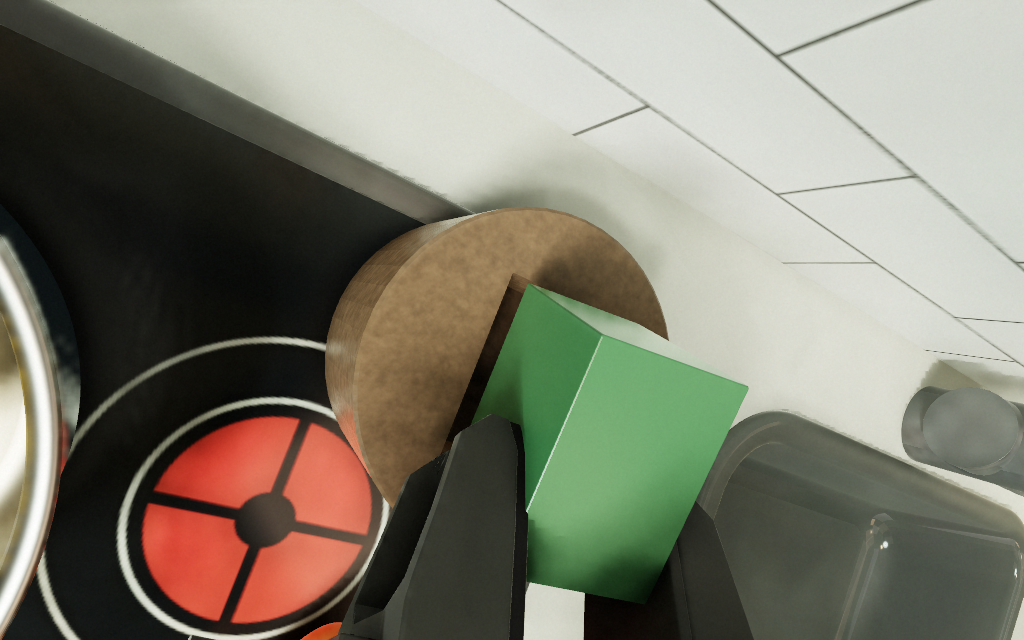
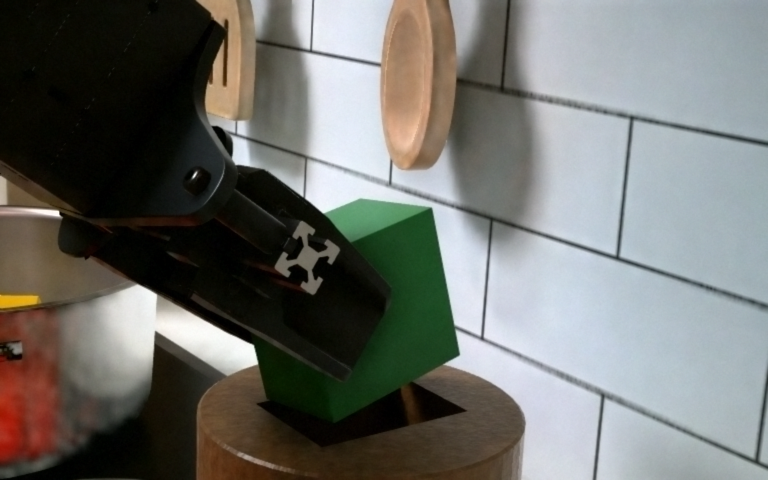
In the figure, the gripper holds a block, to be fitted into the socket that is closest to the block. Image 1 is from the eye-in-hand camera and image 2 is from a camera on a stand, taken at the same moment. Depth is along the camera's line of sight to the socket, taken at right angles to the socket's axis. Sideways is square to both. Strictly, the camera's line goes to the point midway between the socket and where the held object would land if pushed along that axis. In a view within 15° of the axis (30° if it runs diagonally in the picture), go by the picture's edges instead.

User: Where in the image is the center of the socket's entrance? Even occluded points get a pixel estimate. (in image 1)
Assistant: (533, 385)
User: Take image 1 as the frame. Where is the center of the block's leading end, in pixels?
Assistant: (549, 390)
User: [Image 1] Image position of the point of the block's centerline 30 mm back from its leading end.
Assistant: (607, 459)
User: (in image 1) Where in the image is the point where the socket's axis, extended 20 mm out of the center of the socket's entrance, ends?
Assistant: (581, 405)
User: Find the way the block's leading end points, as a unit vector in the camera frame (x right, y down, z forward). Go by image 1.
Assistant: [-0.25, -0.25, 0.94]
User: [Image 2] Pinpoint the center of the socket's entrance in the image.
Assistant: (362, 407)
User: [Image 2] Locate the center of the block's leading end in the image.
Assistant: (363, 377)
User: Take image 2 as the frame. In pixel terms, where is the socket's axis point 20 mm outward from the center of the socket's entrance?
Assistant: (365, 326)
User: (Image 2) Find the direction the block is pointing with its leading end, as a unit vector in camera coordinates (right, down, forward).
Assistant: [0.19, 0.94, 0.29]
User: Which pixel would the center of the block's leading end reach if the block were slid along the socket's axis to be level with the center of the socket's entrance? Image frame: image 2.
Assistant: (362, 406)
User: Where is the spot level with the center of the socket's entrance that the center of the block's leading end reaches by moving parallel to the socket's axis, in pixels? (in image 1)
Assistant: (532, 383)
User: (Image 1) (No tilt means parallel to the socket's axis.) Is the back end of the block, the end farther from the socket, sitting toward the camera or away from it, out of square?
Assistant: Toward the camera
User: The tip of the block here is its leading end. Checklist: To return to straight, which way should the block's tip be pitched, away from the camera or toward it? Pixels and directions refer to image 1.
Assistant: The tip should be pitched 6° toward the camera.
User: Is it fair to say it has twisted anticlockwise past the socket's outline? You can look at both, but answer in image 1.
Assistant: Yes
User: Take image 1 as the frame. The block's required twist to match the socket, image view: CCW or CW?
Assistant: CW
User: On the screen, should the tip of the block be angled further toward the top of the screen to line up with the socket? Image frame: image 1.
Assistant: No
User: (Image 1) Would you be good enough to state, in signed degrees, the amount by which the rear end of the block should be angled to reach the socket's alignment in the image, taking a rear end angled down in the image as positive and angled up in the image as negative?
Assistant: -13°
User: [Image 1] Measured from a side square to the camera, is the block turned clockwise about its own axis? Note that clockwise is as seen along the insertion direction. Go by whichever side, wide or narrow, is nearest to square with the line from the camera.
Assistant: no
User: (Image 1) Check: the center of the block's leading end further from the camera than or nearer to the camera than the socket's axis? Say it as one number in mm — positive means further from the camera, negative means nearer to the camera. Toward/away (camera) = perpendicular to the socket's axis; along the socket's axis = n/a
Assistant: -0.2
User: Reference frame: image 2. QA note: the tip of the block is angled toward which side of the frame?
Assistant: Right
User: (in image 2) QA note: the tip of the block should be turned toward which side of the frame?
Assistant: Left
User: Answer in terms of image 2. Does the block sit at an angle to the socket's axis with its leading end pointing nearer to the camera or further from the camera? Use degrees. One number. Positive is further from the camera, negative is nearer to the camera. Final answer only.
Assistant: 3
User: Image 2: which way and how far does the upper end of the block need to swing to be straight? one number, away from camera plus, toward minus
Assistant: +3°
